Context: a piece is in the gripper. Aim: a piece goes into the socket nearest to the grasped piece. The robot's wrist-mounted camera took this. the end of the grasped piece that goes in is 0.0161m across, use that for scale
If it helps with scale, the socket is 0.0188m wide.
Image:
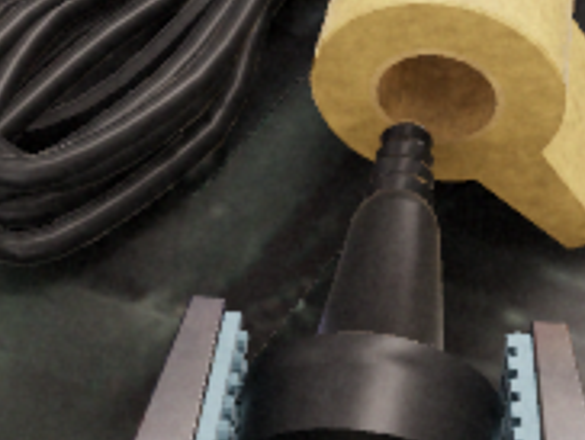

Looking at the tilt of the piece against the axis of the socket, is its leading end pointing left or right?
left
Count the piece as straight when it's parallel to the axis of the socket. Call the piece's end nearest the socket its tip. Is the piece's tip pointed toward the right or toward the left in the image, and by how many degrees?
Toward the left, 3°
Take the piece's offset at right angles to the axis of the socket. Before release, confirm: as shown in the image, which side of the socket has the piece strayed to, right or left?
Left
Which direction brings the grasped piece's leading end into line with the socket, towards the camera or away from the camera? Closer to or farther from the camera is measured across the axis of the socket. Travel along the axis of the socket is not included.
towards
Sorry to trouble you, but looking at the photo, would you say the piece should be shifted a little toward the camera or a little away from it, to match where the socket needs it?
toward
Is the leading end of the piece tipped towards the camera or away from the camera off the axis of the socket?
away
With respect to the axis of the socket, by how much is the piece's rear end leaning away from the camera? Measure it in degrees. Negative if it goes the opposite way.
-3
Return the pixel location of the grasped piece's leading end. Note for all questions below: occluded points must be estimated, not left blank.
[408, 128]
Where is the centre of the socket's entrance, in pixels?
[436, 98]
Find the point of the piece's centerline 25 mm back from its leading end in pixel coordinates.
[392, 250]
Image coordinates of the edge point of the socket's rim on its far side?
[428, 137]
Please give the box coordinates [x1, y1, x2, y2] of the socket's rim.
[376, 54, 497, 139]
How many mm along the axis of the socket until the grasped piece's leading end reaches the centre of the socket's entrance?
1.9 mm
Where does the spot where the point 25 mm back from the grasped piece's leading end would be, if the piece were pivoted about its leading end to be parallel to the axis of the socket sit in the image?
[382, 253]
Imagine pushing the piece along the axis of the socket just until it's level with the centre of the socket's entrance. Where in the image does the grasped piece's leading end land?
[410, 119]
